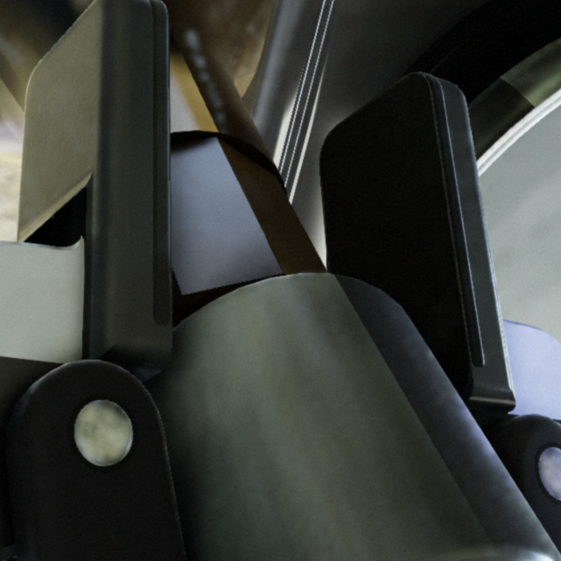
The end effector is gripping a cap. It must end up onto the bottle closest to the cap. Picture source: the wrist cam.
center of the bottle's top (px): [236, 379]
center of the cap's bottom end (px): [267, 392]
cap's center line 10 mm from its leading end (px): [304, 473]
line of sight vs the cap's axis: 49.6 deg
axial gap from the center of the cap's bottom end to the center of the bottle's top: 3.1 mm
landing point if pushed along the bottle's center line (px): [258, 370]
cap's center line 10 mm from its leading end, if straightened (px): [299, 470]
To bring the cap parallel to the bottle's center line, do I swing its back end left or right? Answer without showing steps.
left
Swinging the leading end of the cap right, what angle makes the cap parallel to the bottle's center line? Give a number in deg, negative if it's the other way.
+1.5
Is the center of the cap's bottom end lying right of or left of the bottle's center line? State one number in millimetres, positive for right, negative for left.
+2.2
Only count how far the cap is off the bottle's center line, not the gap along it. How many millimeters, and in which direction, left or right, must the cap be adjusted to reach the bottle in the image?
2.2 mm, left
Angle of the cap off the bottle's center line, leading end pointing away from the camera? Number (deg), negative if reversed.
-3.1
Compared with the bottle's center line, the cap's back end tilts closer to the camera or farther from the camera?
farther
